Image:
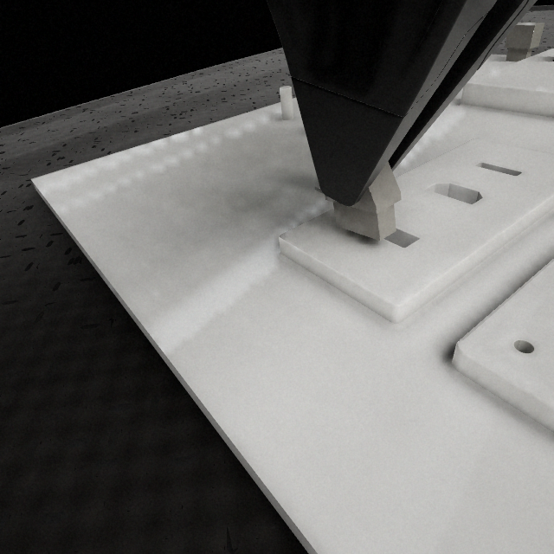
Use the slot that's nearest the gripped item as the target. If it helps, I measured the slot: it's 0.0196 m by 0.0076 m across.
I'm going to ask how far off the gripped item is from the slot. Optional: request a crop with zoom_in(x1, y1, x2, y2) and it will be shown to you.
zoom_in(270, 140, 450, 320)
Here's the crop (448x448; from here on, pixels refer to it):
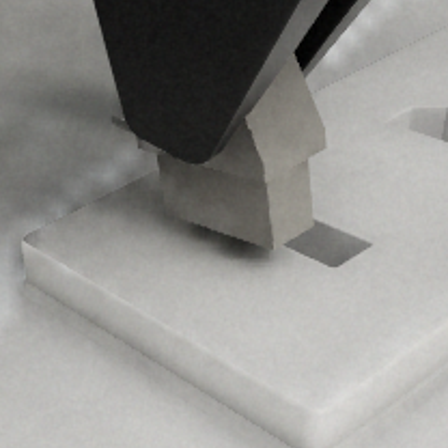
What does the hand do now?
Tilt the gripped item's upper end 8.4° right and 3.2° to the near side, pivoting on its lower end. Twist it 2.0° counterclockwise, as seen from its upper end. Move the gripped item 6.5 mm right and 5.3 mm to the far side. Then push it straight in.
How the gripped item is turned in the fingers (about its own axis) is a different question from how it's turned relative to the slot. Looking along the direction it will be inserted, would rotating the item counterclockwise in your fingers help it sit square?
Yes
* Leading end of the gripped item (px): (236, 219)
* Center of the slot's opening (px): (290, 227)
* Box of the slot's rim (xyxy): [212, 191, 374, 268]
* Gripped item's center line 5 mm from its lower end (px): (232, 182)
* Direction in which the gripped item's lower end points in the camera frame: [0.23, 0.82, 0.52]
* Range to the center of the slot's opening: 13.2 cm
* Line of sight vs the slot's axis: 59.0°
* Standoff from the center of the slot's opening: 4.1 mm
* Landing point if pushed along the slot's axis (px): (235, 247)
